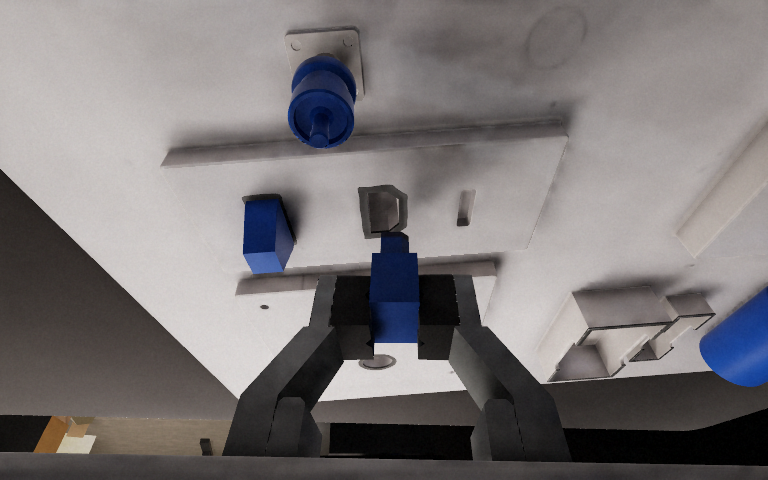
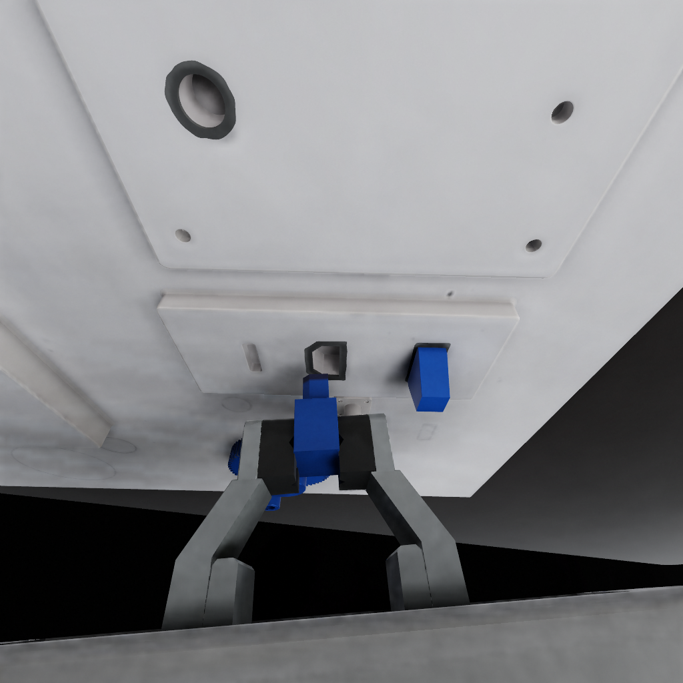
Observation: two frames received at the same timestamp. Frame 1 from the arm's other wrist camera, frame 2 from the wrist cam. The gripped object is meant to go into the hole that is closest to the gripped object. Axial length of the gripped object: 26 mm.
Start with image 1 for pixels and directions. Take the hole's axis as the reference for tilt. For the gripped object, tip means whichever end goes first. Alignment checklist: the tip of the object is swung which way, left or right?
right
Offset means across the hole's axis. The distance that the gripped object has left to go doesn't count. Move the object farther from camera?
No
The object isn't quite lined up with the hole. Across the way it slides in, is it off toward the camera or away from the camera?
away
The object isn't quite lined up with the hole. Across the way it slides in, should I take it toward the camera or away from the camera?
toward
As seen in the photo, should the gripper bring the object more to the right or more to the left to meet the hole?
It should bring it more to the left.
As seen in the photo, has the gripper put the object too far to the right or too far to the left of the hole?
It has put it too far to the right.
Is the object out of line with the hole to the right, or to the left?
right
